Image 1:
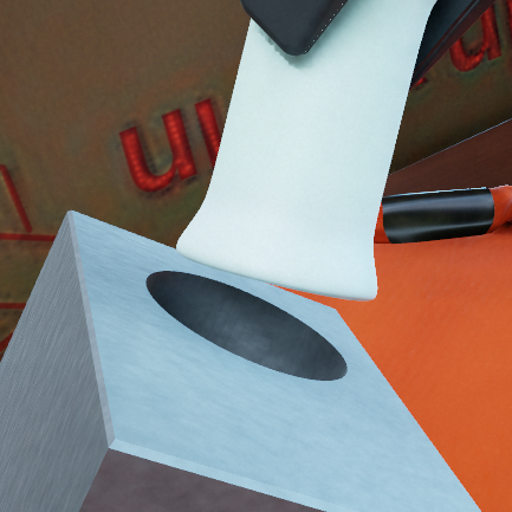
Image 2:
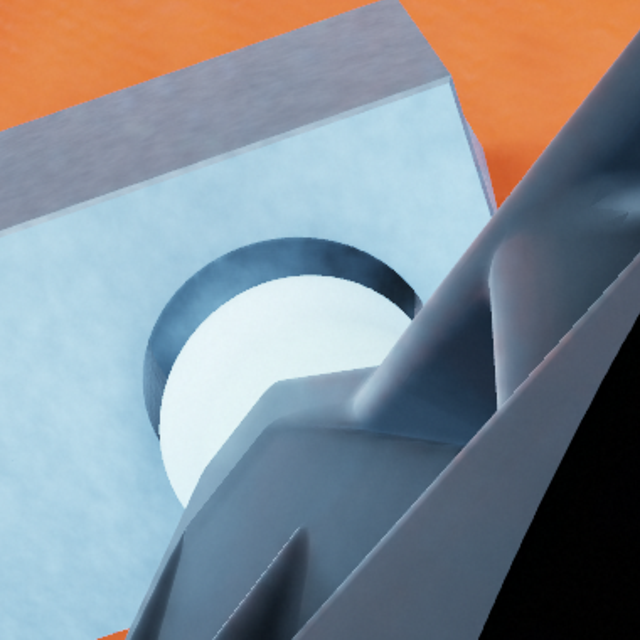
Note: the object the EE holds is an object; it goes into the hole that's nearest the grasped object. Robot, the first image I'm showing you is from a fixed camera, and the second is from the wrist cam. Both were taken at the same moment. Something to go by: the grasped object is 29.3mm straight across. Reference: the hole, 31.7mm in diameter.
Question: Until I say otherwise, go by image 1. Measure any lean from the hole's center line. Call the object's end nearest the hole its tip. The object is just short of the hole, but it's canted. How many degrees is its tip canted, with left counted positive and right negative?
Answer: -12°
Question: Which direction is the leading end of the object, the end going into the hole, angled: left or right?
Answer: right
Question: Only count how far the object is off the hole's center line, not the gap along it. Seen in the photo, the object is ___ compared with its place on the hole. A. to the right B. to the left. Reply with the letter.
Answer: A
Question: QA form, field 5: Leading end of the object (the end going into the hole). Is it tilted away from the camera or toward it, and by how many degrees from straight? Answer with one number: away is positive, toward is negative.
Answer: -9°
